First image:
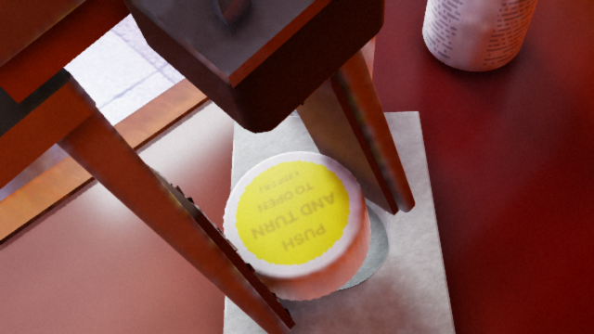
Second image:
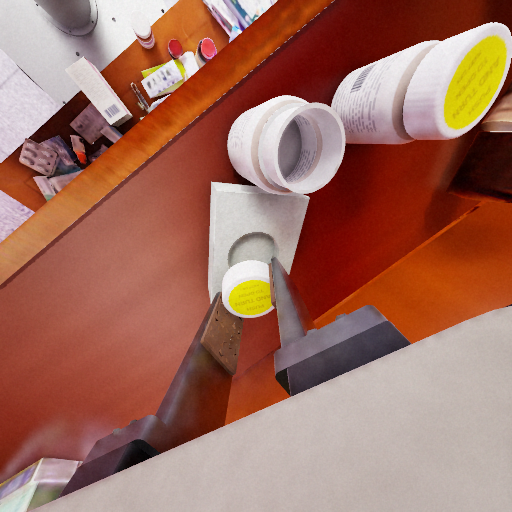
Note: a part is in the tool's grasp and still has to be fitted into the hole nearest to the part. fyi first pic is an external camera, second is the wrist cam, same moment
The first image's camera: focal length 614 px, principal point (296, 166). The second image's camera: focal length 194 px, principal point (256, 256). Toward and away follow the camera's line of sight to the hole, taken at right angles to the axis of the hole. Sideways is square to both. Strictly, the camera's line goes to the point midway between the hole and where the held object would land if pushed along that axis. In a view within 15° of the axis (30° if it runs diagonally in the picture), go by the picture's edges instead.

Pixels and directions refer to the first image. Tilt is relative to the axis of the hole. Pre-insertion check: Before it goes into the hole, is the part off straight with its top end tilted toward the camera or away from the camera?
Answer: Its top end is tilted 3° toward the camera.
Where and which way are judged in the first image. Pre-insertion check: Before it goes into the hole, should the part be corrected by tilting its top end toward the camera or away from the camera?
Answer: Its top end should be tilted 3° away from the camera.
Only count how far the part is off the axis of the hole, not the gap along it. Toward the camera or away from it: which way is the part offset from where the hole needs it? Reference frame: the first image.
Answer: Toward
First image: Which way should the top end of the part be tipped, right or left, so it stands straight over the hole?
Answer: It should be tipped right.
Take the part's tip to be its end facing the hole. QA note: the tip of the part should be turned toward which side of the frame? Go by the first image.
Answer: Left
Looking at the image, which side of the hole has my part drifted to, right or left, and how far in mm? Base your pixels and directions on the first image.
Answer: Left, 6.7 mm
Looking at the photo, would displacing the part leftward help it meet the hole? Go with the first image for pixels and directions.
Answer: No
